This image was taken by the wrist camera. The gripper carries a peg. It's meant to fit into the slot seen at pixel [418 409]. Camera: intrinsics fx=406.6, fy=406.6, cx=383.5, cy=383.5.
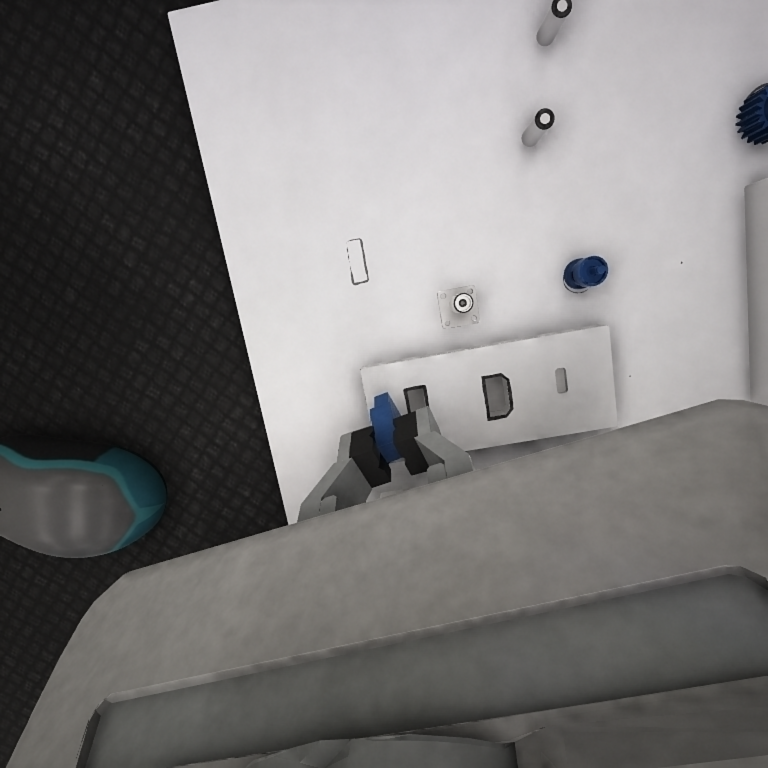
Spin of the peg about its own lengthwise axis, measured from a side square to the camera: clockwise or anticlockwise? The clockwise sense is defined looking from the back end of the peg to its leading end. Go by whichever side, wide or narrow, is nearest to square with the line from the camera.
Anticlockwise
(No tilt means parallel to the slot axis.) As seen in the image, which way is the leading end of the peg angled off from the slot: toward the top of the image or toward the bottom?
top
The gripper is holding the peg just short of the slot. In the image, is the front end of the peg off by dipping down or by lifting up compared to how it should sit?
up
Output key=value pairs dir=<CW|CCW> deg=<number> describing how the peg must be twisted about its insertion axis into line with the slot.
dir=CW deg=15
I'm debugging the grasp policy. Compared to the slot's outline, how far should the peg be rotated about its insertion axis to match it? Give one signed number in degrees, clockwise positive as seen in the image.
15°
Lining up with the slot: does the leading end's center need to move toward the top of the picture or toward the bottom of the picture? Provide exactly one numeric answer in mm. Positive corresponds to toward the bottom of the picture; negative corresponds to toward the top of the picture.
3.2
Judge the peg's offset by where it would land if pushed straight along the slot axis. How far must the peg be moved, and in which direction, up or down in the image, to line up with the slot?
3.2 mm down
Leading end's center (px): [389, 409]
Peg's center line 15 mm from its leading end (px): [391, 433]
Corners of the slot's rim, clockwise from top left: [407, 390], [423, 388], [429, 428], [413, 430]
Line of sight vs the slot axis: 14°
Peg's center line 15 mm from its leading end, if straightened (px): [389, 417]
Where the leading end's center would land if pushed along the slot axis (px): [389, 402]
